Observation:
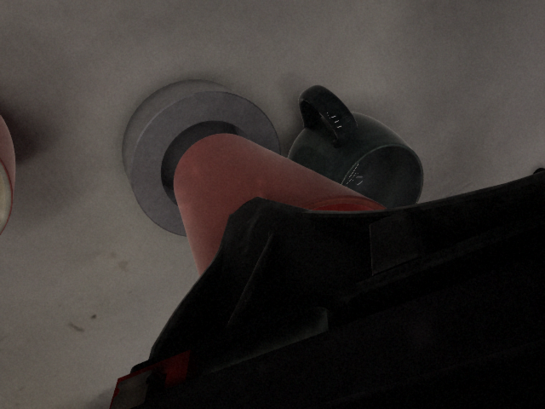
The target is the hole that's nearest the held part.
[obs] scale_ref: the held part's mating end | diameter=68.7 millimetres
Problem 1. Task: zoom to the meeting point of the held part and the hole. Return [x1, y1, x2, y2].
[70, 40, 290, 260]
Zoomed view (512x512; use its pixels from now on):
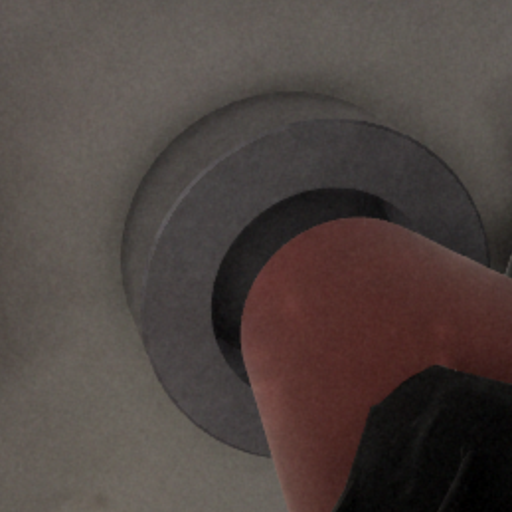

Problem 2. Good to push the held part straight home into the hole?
Not yet. Move the held part 3.6 mm to the right and 6.5 mm toward the bottom of the picture. Then slide it straight in.
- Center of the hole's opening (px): [328, 301]
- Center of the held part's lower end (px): [348, 322]
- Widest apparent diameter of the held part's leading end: 218 px
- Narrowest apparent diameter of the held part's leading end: 191 px
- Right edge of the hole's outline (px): [435, 283]
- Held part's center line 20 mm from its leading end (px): [372, 350]
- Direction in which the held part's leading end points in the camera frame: [-0.41, -0.41, 0.81]
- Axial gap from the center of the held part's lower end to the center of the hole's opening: 30.9 mm
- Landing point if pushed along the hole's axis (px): [315, 283]
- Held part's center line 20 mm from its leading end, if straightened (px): [372, 350]
